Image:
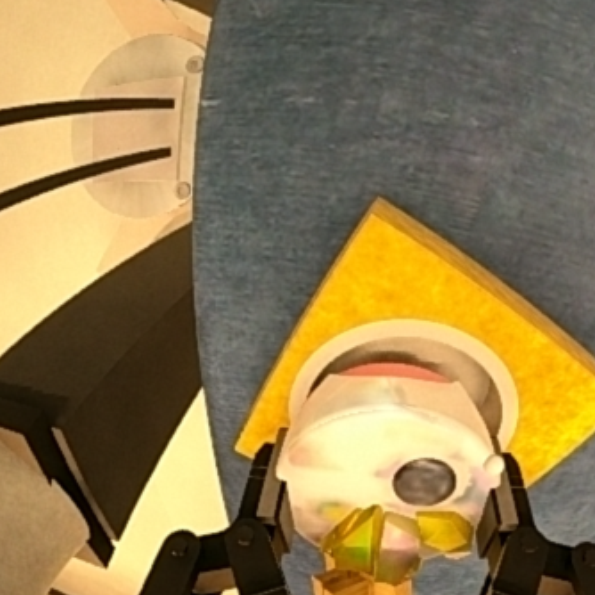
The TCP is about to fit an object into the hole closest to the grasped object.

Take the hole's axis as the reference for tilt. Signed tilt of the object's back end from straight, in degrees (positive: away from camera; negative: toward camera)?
-4°
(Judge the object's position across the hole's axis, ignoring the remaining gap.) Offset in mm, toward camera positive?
-5.4 mm
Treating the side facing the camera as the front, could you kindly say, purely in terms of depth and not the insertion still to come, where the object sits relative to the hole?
Behind it
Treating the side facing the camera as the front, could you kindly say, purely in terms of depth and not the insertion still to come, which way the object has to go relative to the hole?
Toward the front
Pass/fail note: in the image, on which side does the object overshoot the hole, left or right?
Left
